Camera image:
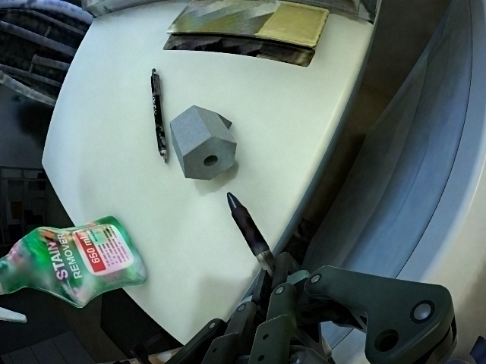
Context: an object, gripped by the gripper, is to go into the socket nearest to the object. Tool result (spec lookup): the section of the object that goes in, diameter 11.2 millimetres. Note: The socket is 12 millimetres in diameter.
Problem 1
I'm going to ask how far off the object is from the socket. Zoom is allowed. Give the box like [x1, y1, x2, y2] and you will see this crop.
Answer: [170, 140, 300, 270]
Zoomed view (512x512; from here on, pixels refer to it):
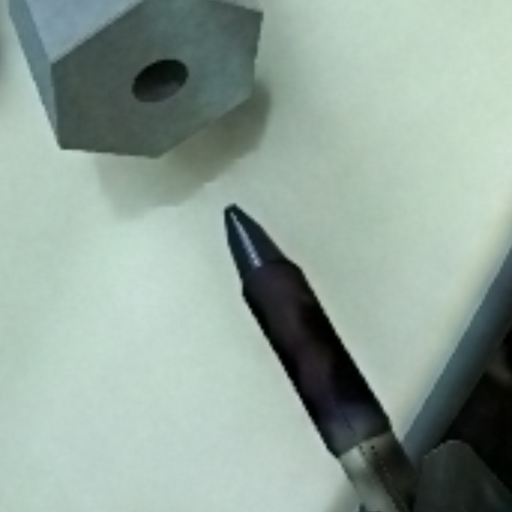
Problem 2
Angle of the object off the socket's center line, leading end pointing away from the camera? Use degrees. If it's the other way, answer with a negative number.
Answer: -4
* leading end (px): (229, 208)
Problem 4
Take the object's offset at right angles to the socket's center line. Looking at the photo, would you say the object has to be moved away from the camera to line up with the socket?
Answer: No
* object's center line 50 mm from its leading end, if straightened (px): (363, 454)
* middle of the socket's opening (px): (160, 81)
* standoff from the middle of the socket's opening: 31.8 mm
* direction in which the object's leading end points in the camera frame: [-0.46, -0.76, 0.45]
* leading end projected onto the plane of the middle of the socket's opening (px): (165, 86)
